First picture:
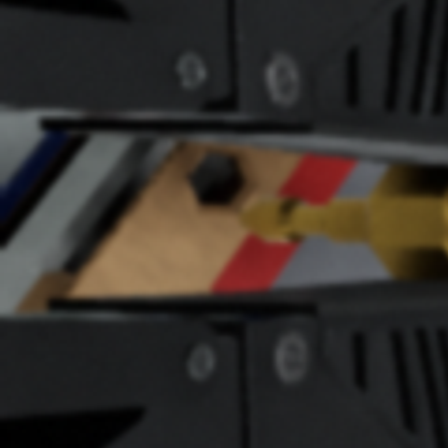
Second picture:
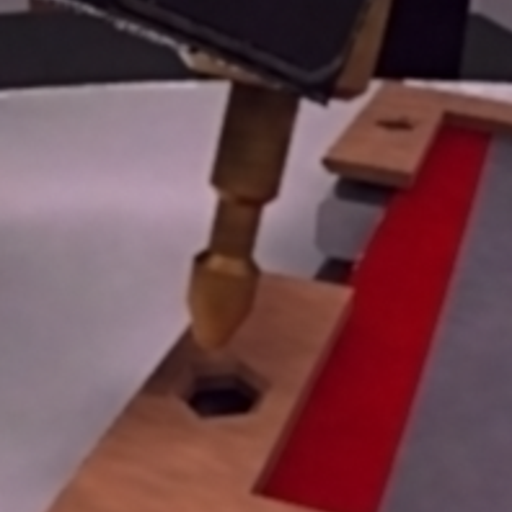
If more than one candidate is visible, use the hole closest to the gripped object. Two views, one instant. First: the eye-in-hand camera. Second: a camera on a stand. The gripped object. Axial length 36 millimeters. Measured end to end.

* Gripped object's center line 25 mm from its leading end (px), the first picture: [412, 222]
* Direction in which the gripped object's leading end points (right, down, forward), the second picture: [-0.23, 0.92, 0.32]
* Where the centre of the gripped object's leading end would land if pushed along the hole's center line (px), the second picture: [209, 411]
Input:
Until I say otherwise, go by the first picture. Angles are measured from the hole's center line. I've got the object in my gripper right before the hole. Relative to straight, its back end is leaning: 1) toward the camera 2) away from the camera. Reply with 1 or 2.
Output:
2
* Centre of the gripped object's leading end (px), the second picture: [209, 345]
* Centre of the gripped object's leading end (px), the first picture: [244, 218]
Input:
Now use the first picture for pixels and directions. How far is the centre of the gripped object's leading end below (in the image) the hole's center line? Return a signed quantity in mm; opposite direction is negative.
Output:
3.8
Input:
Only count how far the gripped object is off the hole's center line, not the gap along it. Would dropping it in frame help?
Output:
No
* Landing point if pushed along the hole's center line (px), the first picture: [207, 206]
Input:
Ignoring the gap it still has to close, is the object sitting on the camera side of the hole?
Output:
Yes
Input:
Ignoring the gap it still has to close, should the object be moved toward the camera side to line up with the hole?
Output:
No
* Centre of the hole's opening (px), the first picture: [222, 181]
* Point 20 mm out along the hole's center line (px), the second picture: [224, 199]
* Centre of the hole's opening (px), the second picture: [220, 388]
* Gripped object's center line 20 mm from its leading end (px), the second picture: [258, 124]
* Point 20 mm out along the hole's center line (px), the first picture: [323, 213]
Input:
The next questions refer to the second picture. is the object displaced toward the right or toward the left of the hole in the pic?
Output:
toward the left
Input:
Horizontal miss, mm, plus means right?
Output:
-1.1 mm
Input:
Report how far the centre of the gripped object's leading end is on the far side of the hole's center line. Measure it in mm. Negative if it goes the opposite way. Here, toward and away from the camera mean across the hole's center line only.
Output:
-3.8
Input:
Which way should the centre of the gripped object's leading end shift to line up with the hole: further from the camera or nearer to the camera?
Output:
Further
